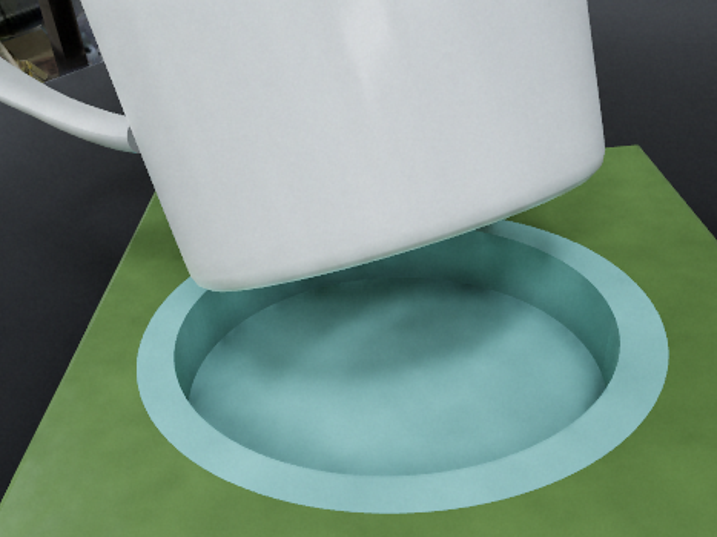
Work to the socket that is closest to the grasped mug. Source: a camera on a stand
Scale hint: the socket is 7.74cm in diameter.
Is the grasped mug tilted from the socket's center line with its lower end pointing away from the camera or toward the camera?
toward

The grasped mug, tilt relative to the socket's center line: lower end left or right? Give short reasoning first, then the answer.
Lower end at (387, 228)
30 mm back along its center line: (339, 52)
If it were straight, that would be at (381, 48)
The difference has a component of 43.1 px left
At about 6.43 px/mm, that's 43.1 / 6.43 = 6.7 mm
Its tail end leans asin(6.7 / 30) = 13° that way, so its lower end points right
Final answer: right

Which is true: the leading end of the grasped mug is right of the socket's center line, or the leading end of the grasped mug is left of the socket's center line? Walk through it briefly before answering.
Lower end at (387, 228), socket at (383, 322)
Gap along the axis ≈ 15.5 mm
Pushed straight in, it lands at (389, 302)
Its miss has a component of 6.9 px right
Scale that way ≈ 5.5 px/mm
Offset = 6.9 / 5.5 = 1.3 mm
Final answer: right

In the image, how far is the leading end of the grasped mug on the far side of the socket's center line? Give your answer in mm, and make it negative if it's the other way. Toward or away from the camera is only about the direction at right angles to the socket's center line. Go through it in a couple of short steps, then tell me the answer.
Lower end at (387, 228), socket at (383, 322)
Gap along the axis ≈ 15.5 mm
Pushed straight in, it lands at (389, 302)
Its miss has a component of 20.2 px away from the camera
Scale that way ≈ 3.02 px/mm
Offset = 20.2 / 3.02 = 6.7 mm
Final answer: 6.7
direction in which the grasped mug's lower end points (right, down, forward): [0.31, 0.92, 0.24]
